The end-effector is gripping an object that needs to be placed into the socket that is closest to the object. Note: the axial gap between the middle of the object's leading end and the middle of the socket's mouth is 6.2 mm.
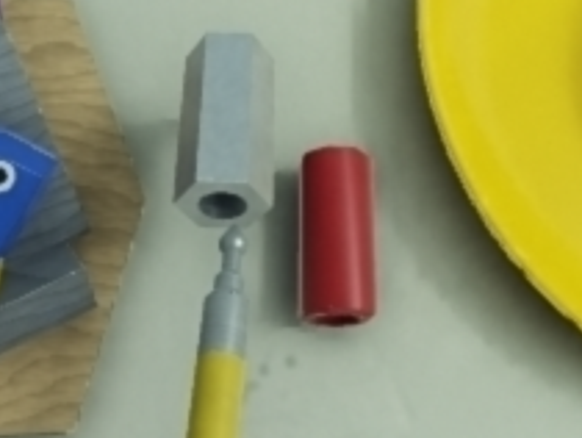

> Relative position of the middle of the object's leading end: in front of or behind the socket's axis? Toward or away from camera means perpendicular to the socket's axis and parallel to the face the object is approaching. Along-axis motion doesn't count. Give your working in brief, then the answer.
Leading end at (235, 225), socket at (222, 206)
Gap along the axis ≈ 6.2 mm
Pushed straight in, it lands at (236, 200)
Its miss has a component of 6.5 px toward the viewer
Scale that way ≈ 2.62 px/mm
Offset = 6.5 / 2.62 = 2.5 mm
So: In front

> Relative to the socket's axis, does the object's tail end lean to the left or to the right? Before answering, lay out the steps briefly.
Leading end at (235, 225)
30 mm back along its center line: (220, 361)
If it were straight, that would be at (230, 362)
The difference has a component of 9.7 px to the left
At about 5.4 px/mm, that's 9.7 / 5.4 = 1.8 mm
Its tail end leans asin(1.8 / 30) = 3° that way, so its leading end points to the right
So: Left

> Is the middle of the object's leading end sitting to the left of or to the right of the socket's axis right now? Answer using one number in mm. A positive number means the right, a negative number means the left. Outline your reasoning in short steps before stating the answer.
Leading end at (235, 225), socket at (222, 206)
Gap along the axis ≈ 6.2 mm
Pushed straight in, it lands at (236, 200)
Its miss has a component of 13.9 px to the right
Scale that way ≈ 4.84 px/mm
Offset = 13.9 / 4.84 = 2.9 mm
So: 2.9

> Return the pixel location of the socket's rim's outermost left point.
(197, 204)

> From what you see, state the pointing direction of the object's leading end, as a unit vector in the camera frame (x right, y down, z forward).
[0.10, -0.78, 0.61]

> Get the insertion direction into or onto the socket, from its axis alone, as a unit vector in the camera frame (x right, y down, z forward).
[0.04, -0.80, 0.60]
